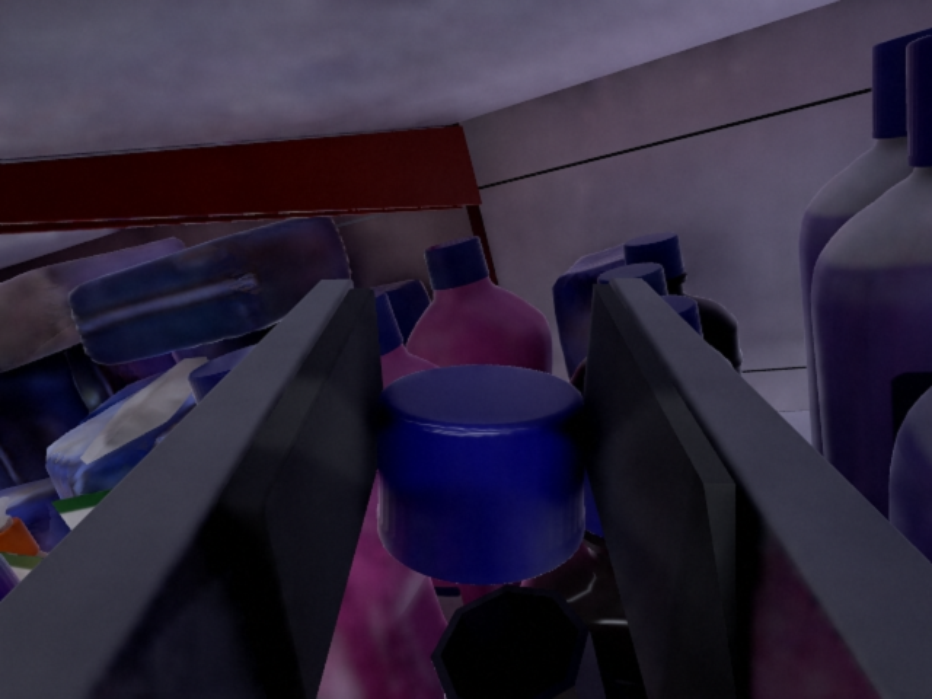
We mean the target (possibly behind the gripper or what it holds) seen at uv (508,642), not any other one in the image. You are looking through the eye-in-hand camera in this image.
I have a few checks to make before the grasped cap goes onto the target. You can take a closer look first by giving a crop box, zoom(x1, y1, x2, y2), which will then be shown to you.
zoom(220, 179, 740, 699)
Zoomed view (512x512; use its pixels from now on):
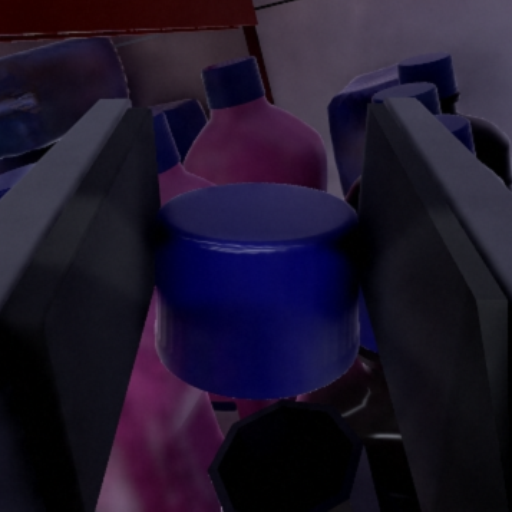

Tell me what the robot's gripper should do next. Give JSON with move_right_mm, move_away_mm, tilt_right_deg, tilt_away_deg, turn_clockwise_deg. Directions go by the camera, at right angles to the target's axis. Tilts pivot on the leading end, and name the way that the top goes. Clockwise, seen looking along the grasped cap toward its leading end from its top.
{"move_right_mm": -1.1, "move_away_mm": -3.8, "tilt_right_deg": -15, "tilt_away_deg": -2, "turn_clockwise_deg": 0}

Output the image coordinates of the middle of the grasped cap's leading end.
[256, 335]

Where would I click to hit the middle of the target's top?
[284, 456]

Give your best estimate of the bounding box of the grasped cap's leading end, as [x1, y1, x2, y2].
[155, 289, 359, 401]

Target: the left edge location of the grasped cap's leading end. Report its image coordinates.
[155, 343]

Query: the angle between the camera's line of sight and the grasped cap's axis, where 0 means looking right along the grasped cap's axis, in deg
58.8°

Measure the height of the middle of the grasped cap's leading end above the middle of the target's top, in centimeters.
1.8 cm

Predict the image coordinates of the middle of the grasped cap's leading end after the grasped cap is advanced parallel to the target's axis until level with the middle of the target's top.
[285, 434]

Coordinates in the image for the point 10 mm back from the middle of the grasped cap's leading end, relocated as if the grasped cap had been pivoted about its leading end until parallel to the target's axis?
[238, 274]
